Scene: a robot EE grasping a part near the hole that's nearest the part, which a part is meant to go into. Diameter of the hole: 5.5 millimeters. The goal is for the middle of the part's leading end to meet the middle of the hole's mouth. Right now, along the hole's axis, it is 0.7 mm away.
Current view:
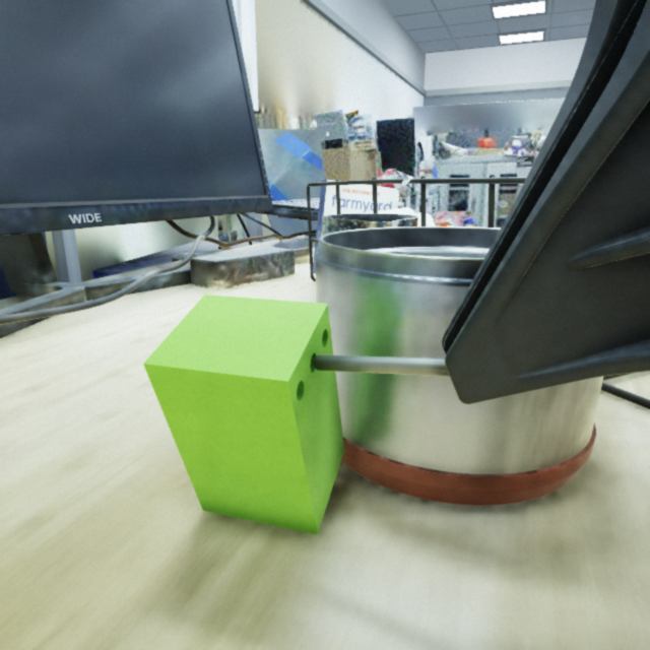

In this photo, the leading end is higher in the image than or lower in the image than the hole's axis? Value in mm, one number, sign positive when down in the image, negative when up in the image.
0

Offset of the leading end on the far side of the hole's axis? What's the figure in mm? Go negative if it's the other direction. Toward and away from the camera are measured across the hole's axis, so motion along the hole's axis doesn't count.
0

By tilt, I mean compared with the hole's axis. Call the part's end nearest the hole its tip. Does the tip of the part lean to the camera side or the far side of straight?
It leans to the far side, by 13°.

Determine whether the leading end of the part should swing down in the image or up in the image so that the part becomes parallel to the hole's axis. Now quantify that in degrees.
up, 4°

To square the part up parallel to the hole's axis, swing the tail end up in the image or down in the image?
down
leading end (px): [315, 362]
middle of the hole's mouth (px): [313, 362]
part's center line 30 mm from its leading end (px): [419, 366]
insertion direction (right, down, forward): [-0.95, -0.08, 0.29]
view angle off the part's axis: 60°
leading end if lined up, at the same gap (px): [315, 363]
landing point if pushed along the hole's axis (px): [313, 362]
